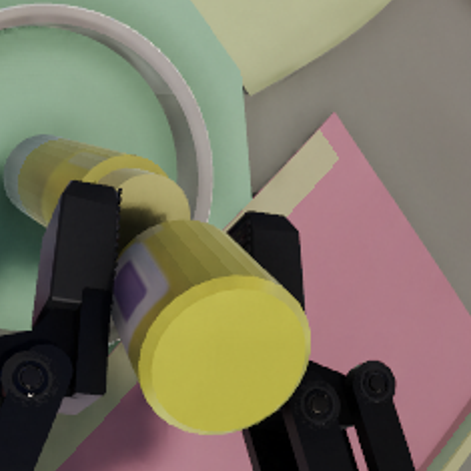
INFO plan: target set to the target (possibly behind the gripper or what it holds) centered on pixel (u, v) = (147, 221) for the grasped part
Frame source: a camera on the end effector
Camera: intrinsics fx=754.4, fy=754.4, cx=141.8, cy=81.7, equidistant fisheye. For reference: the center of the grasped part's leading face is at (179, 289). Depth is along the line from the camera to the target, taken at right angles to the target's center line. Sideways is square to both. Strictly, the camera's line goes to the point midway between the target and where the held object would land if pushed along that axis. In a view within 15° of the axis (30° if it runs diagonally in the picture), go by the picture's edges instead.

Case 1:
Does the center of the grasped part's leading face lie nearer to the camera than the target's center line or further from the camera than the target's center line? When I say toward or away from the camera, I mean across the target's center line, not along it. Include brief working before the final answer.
Leading end at (179, 289), target at (147, 221)
Gap along the axis ≈ 22.2 mm
Pushed straight on, it lands at (121, 255)
Its miss has a component of 7.6 px nearer to the camera
Scale that way ≈ 5.35 px/mm
Offset = 7.6 / 5.35 = 1.4 mm
Final answer: Nearer
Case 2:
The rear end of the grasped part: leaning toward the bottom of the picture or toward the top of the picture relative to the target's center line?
Down
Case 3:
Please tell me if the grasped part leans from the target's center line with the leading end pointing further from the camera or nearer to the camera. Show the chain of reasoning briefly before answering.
Leading end at (179, 289)
20 mm back along its center line: (220, 348)
If it were straight, that would be at (252, 329)
The difference has a component of 17.5 px nearer to the camera
At about 6.81 px/mm, that's 17.5 / 6.81 = 2.6 mm
Its rear end leans asin(2.6 / 20) = 7° that way, so its leading end points further from the camera
Final answer: Further
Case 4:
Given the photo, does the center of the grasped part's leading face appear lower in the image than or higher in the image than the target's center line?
Lower
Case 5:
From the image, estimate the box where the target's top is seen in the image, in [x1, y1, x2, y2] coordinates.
[102, 174, 190, 267]
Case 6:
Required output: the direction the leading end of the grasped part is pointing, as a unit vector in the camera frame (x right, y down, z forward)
[-0.20, -0.10, 0.97]
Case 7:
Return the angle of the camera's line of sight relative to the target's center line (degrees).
26°
